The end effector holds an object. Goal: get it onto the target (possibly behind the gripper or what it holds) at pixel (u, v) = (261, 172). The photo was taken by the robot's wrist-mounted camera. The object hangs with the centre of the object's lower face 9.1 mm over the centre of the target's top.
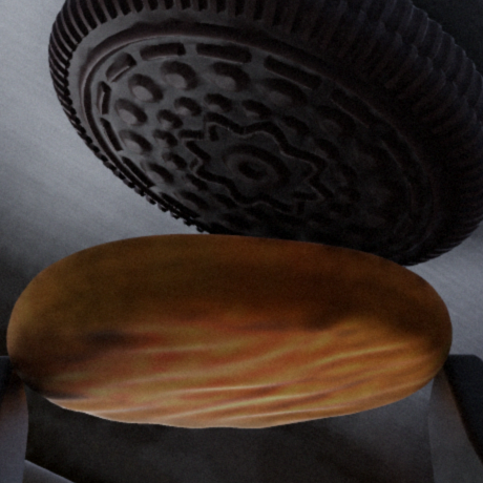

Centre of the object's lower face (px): (229, 312)
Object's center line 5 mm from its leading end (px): (229, 360)
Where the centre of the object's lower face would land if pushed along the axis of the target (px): (259, 236)
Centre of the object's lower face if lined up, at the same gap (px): (228, 254)
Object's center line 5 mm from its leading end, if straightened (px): (211, 356)
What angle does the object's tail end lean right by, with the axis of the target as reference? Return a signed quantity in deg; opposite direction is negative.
+20
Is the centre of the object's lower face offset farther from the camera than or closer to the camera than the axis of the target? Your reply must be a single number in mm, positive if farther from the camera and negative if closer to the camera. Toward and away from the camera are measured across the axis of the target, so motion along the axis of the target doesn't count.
+12.4
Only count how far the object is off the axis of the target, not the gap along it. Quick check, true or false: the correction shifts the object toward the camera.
True
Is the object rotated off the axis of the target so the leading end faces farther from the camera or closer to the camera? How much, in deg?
Closer, 1°
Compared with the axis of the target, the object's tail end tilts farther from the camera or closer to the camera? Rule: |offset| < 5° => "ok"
ok
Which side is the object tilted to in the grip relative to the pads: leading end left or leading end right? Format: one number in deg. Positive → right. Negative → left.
0
